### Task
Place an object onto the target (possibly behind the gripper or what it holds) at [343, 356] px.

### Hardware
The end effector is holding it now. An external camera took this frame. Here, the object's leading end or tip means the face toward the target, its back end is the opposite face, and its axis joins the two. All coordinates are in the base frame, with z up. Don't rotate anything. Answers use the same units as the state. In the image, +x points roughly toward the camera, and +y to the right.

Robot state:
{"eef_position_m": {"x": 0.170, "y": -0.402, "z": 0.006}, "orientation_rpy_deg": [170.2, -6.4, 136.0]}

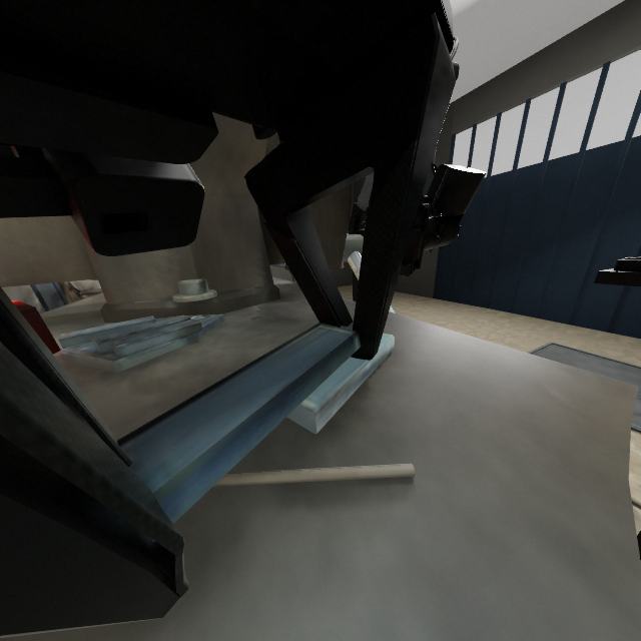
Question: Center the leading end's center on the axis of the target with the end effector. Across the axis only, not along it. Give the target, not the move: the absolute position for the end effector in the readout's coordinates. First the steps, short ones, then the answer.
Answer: Now at {"x": 0.170, "y": -0.402, "z": 0.006}
Move by {"x": -0.022, "y": 0.023, "z": 0.000}
x: 0.170 - 0.022 = 0.148
y: -0.402 + 0.023 = -0.379
z: 0.006 + 0.000 = 0.006
Answer: {"x": 0.148, "y": -0.379, "z": 0.006}
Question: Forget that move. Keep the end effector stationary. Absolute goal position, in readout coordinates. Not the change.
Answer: {"x": 0.170, "y": -0.402, "z": 0.006}
